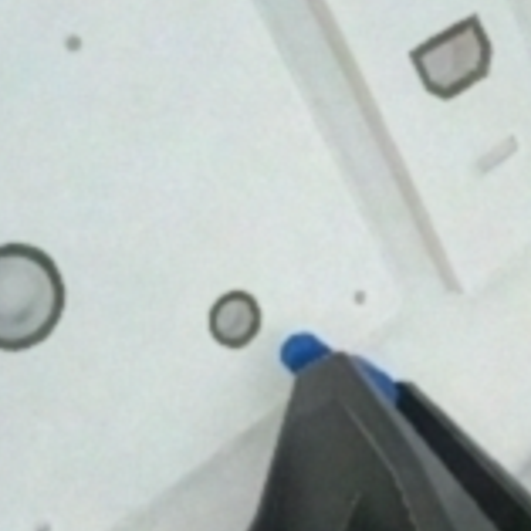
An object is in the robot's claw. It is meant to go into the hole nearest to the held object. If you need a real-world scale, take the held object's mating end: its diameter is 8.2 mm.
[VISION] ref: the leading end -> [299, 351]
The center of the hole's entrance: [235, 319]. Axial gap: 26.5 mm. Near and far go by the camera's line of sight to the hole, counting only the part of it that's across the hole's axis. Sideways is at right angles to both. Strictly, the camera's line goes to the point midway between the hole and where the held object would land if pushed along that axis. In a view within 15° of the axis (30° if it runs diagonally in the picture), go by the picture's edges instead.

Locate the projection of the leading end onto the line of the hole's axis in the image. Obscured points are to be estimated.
[287, 345]
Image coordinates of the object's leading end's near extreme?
[282, 342]
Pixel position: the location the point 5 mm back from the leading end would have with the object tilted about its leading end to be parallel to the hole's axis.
[311, 357]
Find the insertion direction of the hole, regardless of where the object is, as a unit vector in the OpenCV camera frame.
[-0.46, -0.18, 0.87]
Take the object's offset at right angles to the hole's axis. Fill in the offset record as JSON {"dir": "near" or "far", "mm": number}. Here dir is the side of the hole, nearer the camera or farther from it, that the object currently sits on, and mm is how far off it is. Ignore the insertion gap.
{"dir": "far", "mm": 3.0}
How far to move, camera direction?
3.0 mm toward the camera.
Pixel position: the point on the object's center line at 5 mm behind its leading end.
[309, 359]
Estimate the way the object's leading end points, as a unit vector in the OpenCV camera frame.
[-0.40, -0.28, 0.88]
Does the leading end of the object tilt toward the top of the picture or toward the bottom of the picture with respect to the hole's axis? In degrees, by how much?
Unclear from this view: probably between 14° up and 16° down. I'd look again from closer, or from another side.
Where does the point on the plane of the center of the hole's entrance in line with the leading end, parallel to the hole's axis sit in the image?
[246, 324]
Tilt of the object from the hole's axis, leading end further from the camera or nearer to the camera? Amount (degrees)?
Can't tell exactly from this view: probably between 25° nearer and 8° further. A closer look or another angle would help.
